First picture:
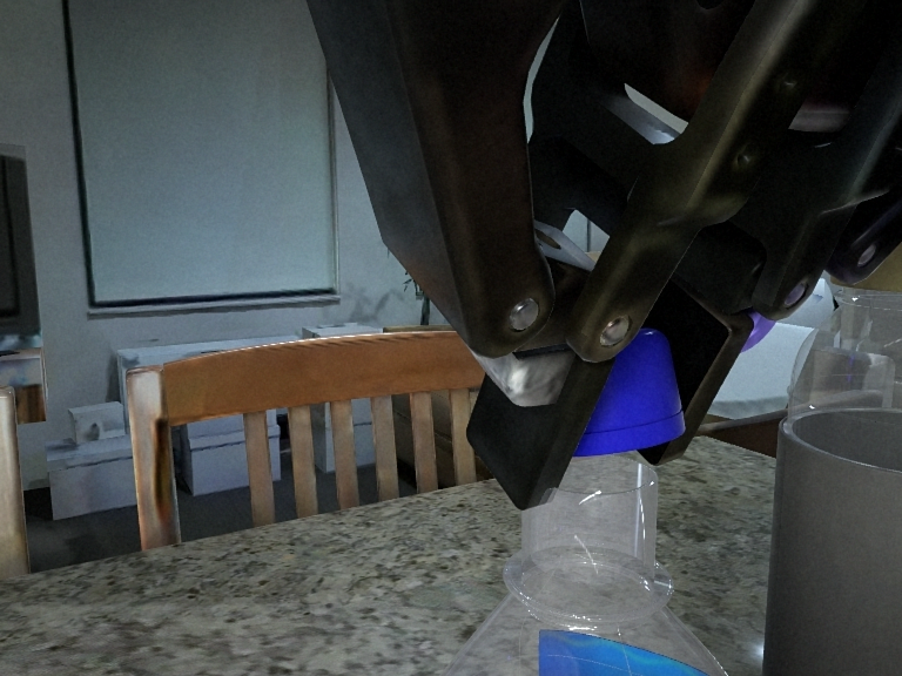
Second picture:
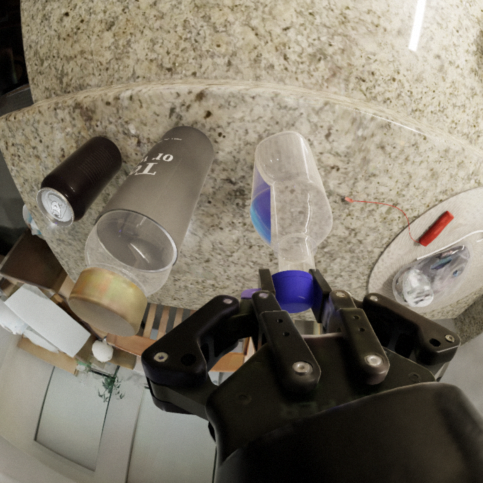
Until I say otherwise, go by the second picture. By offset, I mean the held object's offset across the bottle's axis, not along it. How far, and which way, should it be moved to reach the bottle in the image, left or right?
5.1 mm right
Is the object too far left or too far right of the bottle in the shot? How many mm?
Left, 5.1 mm
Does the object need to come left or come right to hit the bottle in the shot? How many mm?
Right, 5.1 mm
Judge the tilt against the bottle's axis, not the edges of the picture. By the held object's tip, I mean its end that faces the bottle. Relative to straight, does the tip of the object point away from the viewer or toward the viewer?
toward
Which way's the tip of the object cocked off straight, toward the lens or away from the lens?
Toward
